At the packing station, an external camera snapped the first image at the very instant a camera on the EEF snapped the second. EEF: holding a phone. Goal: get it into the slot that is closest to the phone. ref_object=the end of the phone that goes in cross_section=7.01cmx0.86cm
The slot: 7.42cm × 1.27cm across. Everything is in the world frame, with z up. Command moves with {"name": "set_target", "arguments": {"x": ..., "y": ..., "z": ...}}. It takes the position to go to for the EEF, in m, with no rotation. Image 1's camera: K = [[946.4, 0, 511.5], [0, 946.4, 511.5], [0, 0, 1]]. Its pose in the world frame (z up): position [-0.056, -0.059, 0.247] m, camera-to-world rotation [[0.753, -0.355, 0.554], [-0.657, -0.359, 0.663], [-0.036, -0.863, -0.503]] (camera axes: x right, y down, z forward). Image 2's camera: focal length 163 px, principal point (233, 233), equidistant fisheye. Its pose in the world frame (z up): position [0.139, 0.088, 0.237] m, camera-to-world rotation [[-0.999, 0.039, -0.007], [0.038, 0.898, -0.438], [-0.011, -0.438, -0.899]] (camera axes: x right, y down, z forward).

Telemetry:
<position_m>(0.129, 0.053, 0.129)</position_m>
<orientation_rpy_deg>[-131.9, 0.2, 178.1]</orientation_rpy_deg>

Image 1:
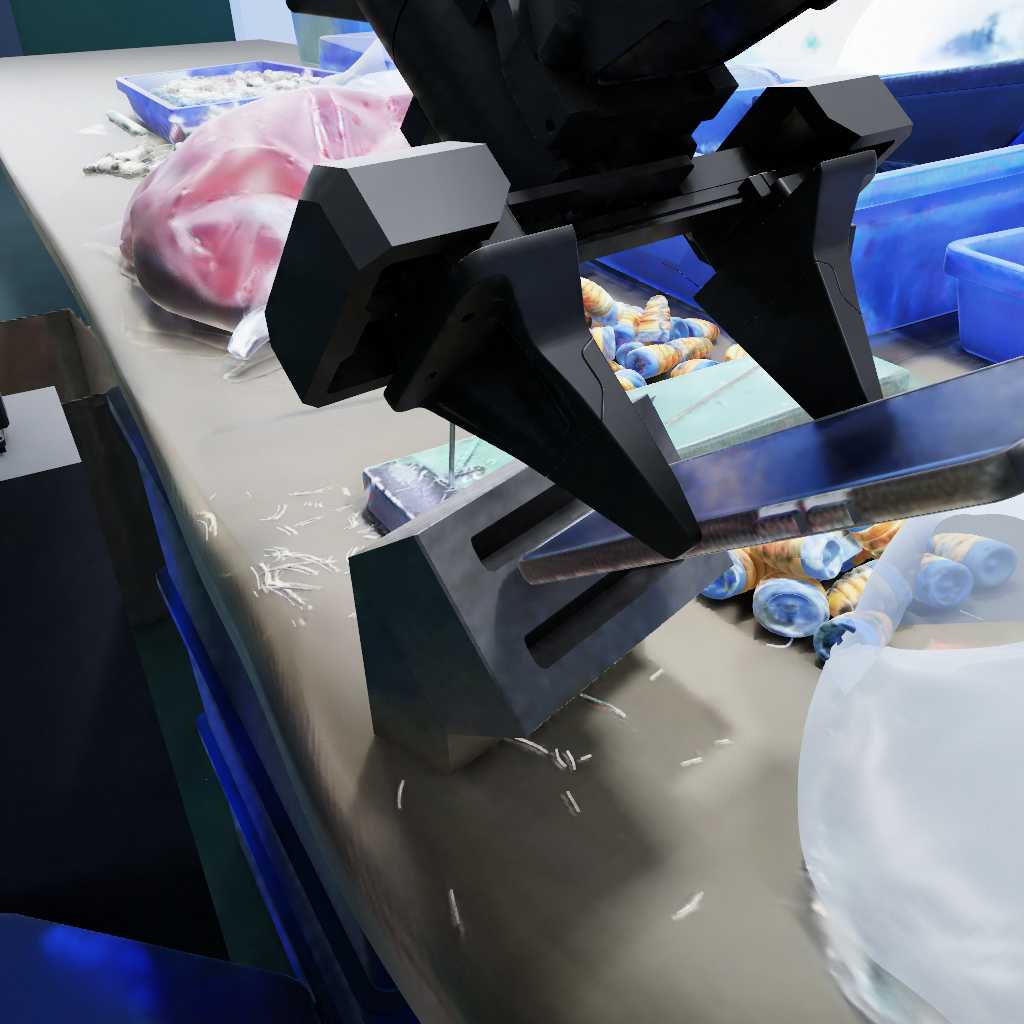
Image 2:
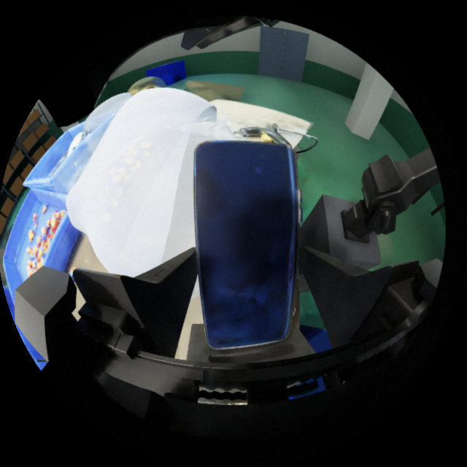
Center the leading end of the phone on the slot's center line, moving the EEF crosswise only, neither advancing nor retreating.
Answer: {"name": "set_target", "arguments": {"x": 0.126, "y": 0.058, "z": 0.137}}
